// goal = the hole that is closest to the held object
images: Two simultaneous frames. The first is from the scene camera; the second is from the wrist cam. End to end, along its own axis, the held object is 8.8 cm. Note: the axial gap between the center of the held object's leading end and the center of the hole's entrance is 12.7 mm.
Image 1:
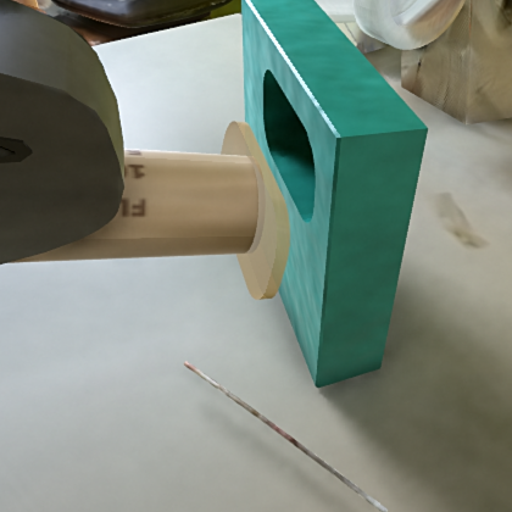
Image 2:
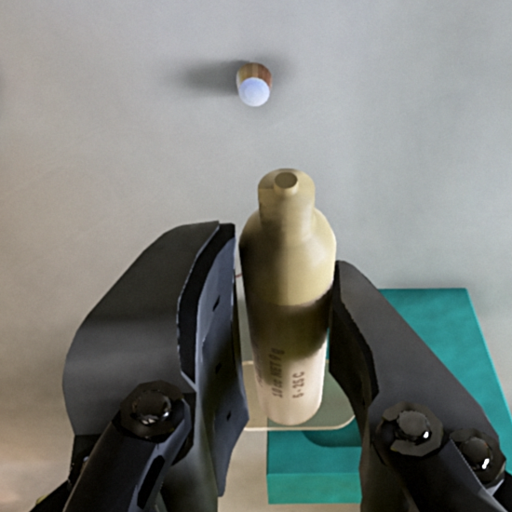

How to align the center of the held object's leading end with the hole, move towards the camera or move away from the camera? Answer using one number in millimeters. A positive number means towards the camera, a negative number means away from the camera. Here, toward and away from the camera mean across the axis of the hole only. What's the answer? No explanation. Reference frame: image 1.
-20.6

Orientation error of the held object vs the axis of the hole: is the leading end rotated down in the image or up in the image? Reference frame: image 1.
down

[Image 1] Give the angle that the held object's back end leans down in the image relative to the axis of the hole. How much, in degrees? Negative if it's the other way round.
-10

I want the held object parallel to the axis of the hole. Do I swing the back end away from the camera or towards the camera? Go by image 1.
away
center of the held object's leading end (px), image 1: (254, 204)
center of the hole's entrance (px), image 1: (285, 143)
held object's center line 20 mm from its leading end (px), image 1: (136, 203)
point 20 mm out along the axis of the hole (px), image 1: (193, 152)
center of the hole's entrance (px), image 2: (366, 412)
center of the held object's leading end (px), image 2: (289, 395)
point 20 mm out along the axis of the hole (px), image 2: (372, 372)
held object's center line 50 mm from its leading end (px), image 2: (288, 303)
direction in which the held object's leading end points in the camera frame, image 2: [0.02, 0.58, 0.81]
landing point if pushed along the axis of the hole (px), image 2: (289, 420)
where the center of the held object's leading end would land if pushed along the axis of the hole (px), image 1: (319, 195)

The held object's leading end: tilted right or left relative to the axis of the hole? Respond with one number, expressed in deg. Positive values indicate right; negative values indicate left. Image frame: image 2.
-1

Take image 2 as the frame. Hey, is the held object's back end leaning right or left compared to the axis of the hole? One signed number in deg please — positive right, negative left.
1
